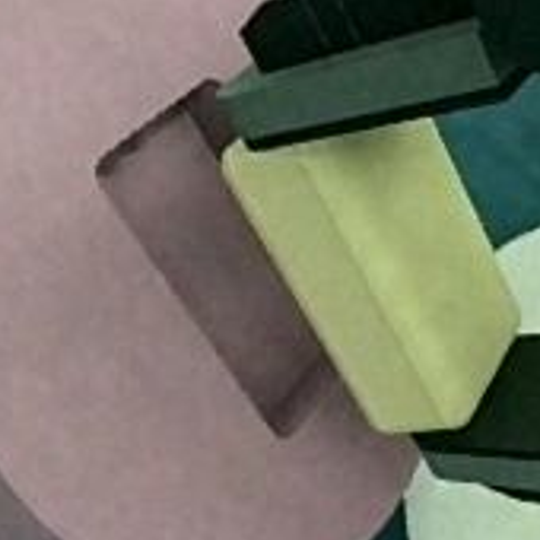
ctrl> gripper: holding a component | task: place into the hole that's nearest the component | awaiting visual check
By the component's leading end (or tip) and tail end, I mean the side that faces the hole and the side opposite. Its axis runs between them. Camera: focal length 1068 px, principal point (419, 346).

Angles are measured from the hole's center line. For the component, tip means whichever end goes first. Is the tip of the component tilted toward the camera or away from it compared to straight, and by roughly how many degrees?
Toward the camera, 4.3°
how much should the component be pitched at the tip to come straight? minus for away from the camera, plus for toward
-4.3°
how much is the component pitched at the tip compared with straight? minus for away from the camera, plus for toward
+4.3°
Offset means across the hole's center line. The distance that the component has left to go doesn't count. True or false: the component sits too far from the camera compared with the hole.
True
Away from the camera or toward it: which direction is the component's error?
Away from the camera.
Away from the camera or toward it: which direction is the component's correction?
Toward the camera.
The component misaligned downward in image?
Yes
